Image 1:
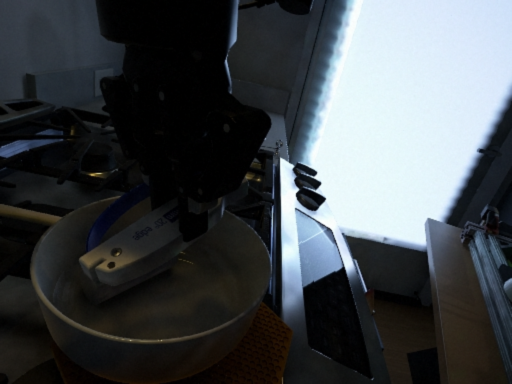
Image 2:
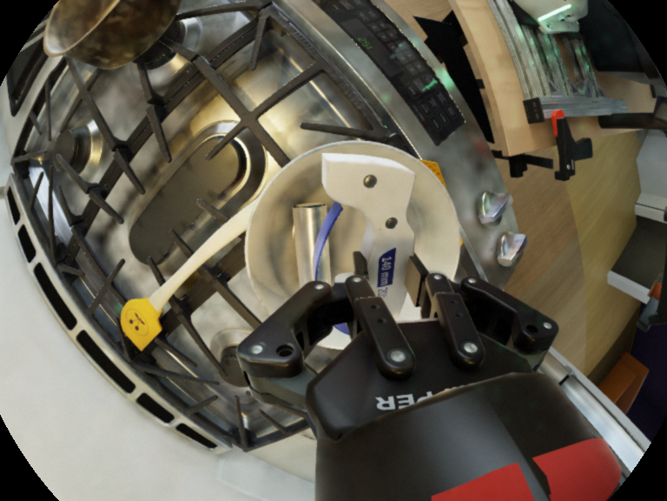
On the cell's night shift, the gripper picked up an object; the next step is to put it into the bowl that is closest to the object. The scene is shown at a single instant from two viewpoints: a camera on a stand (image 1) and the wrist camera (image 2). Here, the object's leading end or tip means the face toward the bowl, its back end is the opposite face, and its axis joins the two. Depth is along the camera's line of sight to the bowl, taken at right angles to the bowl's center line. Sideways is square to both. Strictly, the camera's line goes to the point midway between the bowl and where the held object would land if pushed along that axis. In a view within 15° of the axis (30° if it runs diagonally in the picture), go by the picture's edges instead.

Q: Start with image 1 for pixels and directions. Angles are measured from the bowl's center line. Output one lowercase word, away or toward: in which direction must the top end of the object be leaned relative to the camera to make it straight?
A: away
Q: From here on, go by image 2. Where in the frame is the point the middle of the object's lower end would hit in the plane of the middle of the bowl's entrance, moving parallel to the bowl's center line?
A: (354, 248)
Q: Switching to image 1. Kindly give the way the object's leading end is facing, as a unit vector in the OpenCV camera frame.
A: [-0.09, 0.74, 0.67]
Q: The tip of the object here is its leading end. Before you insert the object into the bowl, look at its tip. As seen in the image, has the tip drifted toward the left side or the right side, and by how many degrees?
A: The right side, 9.1 degrees
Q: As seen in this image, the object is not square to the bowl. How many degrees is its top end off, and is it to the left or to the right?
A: 9.1 degrees, to the left
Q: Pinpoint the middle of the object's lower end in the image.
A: (171, 217)
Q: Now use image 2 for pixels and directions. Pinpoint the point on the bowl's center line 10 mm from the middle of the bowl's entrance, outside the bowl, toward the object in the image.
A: (361, 261)
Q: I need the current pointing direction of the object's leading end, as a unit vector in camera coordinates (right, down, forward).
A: [-0.17, -0.54, 0.83]
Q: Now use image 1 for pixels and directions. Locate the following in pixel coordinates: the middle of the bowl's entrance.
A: (164, 247)
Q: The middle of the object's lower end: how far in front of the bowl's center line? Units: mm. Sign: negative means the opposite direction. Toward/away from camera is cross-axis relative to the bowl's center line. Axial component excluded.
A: -8.0
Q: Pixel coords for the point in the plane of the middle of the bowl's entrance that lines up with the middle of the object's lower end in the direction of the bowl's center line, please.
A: (168, 241)
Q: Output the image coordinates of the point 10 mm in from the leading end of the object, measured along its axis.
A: (170, 208)
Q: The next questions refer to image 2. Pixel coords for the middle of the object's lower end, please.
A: (359, 257)
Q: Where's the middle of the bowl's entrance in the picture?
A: (359, 257)
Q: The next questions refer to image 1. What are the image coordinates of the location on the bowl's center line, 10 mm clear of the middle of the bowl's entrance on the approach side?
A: (165, 236)
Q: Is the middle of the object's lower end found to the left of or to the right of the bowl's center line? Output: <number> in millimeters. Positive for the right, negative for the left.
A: 3.2
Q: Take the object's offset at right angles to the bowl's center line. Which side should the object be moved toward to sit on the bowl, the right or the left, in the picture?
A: left
